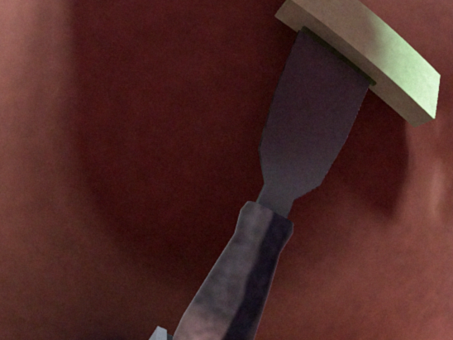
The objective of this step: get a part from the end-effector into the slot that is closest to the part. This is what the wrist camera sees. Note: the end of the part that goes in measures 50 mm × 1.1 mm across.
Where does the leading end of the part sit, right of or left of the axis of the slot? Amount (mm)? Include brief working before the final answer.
Leading end at (336, 57), slot at (340, 56)
Gap along the axis ≈ 4.8 mm
Pushed straight in, it lands at (338, 51)
Its miss has a component of 3.6 px left
Scale that way ≈ 1.82 px/mm
Offset = 3.6 / 1.82 = 2.0 mm
Answer: 2.0 mm left
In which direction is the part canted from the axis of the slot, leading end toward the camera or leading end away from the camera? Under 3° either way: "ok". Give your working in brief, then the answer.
If it were straight, the part would be seen about 43° from end-on
It's seen about 49° from end-on
Its rear end leans 49 - 43 = 6° away from the camera, so its leading end points toward the camera
Answer: Toward
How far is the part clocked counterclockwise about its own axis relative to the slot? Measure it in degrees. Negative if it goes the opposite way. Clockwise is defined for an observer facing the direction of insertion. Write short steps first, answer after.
Across its leading end, its midline runs from (299, 30) to (369, 82)
Matched to the slot, that would run from (298, 30) to (370, 82)
So it's rolled about 1° clockwise
Answer: -1
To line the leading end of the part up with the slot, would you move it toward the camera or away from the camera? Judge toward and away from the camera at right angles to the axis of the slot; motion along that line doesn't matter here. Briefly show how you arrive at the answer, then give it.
Leading end at (336, 57), slot at (340, 56)
Gap along the axis ≈ 4.8 mm
Pushed straight in, it lands at (338, 51)
Its miss has a component of 3.8 px toward the camera
Scale that way ≈ 1.3 px/mm
Offset = 3.8 / 1.3 = 2.9 mm
Answer: Away
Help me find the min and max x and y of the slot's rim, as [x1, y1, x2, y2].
[299, 24, 378, 86]
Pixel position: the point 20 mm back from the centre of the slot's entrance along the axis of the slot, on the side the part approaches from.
(329, 80)
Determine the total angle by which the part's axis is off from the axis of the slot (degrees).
5
